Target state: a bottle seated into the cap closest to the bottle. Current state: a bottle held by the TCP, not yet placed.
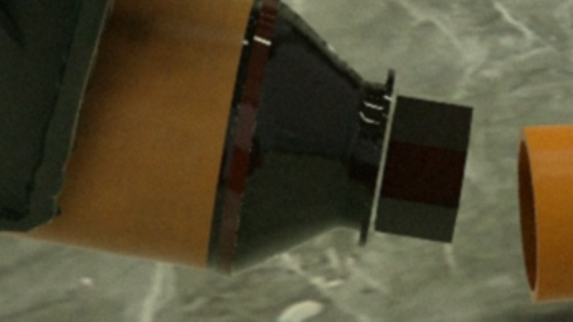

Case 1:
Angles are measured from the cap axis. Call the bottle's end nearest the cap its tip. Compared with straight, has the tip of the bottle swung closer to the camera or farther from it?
closer

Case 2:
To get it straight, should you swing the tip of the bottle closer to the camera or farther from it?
farther

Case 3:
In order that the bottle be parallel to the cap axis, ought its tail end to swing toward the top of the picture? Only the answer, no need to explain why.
no

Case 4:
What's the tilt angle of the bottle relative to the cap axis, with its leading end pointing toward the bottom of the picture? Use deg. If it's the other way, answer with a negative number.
13.6

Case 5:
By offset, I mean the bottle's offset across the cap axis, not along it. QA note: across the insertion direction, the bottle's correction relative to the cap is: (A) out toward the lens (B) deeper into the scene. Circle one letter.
B

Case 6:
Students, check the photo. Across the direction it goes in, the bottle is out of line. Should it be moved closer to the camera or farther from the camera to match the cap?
Farther

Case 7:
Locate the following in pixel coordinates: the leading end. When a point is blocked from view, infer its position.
(463, 172)

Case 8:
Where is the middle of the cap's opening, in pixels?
(527, 215)

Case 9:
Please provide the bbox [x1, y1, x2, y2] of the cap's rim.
[518, 139, 536, 290]

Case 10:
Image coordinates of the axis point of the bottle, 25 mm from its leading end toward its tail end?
(304, 144)

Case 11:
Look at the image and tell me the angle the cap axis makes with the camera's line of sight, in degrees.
84.4

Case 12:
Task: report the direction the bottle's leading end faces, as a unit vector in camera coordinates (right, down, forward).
[0.98, 0.17, -0.02]

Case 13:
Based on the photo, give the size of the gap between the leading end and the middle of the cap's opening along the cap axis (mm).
11

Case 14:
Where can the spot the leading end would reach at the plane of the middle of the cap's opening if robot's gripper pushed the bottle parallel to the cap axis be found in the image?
(532, 168)
